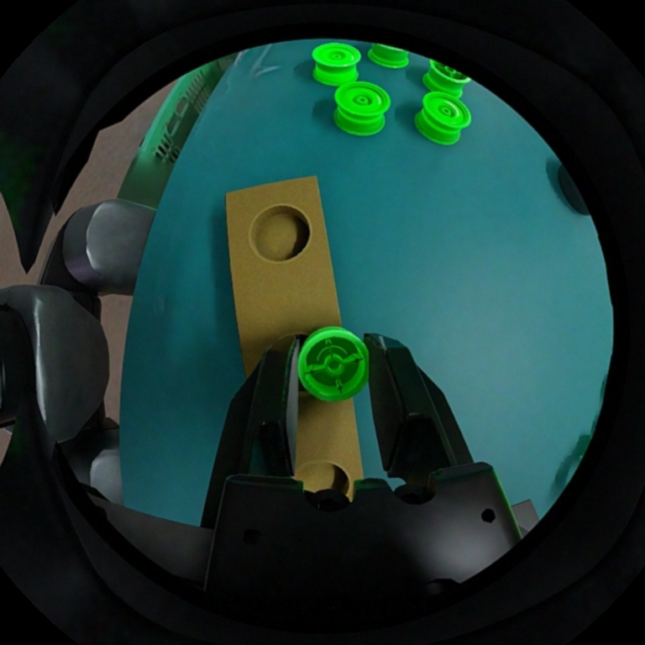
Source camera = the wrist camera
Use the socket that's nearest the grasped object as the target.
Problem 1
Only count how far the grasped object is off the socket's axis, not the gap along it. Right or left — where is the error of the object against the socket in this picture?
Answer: Right
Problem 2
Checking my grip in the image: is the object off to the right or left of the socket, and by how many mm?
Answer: Right, 14.1 mm
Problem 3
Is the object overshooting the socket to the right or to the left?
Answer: right
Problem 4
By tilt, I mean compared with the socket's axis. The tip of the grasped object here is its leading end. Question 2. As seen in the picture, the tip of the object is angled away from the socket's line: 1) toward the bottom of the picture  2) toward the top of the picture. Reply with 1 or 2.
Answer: 2
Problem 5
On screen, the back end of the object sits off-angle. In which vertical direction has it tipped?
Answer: Down
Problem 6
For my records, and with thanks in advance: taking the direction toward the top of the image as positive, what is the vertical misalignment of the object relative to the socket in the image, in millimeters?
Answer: +3.8 mm
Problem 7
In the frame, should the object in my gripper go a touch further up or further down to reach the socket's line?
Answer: down
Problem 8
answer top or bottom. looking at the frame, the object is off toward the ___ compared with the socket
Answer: top
